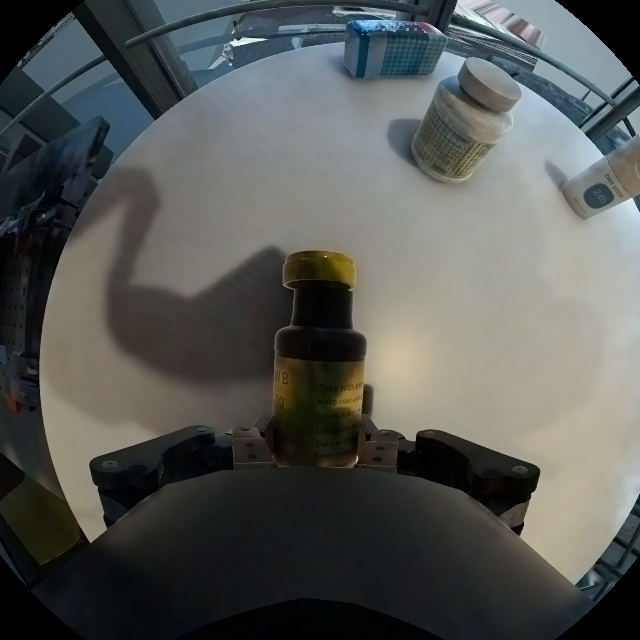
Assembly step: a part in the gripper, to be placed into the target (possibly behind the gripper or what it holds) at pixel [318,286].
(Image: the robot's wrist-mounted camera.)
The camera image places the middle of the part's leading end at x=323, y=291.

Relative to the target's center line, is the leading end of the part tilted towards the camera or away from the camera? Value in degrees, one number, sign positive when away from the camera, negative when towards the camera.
-1

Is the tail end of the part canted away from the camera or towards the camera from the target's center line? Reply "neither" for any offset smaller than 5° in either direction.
neither

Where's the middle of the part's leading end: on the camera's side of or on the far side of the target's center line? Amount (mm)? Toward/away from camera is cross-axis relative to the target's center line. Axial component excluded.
Hard to tell from this view: probably between 10.0 mm to the camera's side and 4.0 mm to the far side. A closer look or another angle would help.

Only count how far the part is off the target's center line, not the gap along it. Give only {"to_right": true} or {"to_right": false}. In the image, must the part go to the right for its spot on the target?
{"to_right": false}

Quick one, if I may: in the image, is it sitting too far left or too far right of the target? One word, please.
right

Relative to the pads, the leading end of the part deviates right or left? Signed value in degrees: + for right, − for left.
2

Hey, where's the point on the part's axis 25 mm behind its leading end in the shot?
x=321, y=337

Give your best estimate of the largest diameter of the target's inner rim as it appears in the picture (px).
64

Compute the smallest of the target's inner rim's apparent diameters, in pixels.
12

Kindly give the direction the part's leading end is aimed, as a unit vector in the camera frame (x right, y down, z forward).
[0.06, -1.00, 0.04]

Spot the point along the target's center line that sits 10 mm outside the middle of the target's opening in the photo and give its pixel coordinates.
x=318, y=304

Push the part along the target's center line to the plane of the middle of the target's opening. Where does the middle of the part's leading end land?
x=324, y=285

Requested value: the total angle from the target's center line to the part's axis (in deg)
2
